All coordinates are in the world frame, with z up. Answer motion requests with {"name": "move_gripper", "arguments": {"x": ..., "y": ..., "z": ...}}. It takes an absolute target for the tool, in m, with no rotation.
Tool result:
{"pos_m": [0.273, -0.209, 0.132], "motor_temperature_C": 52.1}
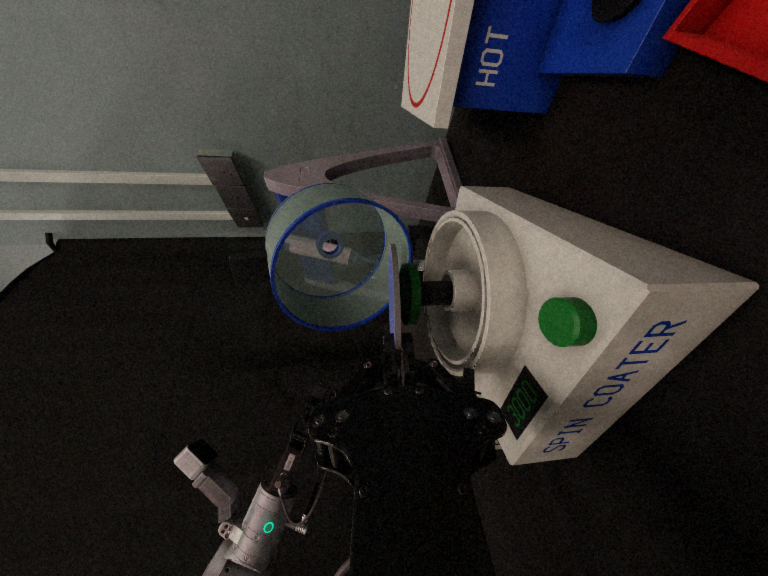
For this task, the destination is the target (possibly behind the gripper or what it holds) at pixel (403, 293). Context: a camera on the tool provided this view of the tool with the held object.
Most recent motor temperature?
52.1 C
